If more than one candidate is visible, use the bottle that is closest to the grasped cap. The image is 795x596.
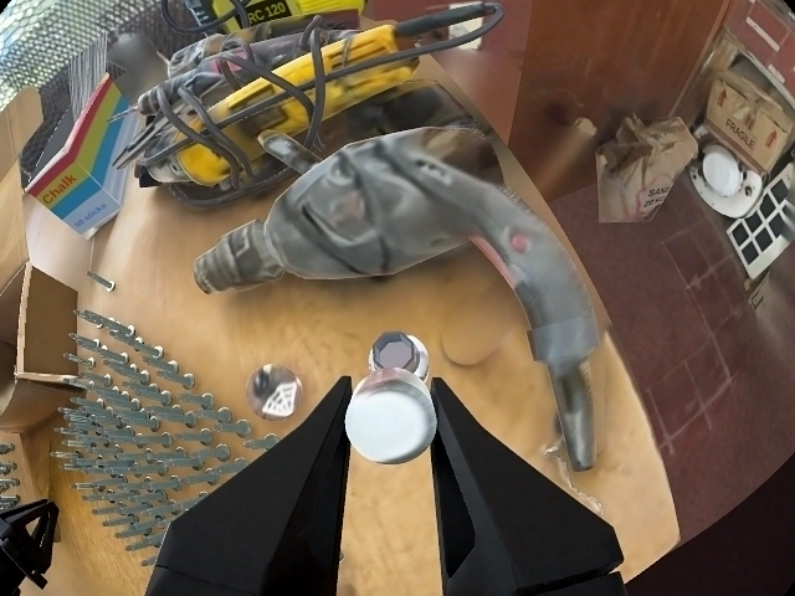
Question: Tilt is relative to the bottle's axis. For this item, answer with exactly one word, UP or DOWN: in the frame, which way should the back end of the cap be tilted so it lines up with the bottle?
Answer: UP
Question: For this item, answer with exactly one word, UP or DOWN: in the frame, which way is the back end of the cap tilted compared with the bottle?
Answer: DOWN
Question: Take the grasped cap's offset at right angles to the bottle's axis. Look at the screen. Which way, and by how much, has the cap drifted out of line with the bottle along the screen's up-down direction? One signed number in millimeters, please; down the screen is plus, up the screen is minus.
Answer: +29.1 mm
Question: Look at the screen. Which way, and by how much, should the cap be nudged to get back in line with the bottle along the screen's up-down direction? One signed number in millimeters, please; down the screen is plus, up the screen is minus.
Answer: -29.1 mm
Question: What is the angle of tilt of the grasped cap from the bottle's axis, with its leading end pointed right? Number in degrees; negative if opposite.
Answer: -6
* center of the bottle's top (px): [393, 351]
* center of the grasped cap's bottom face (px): [391, 406]
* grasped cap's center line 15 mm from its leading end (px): [390, 420]
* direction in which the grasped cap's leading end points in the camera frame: [0.00, 0.03, 1.00]
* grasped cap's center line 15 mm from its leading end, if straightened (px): [385, 403]
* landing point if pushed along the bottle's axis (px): [402, 411]
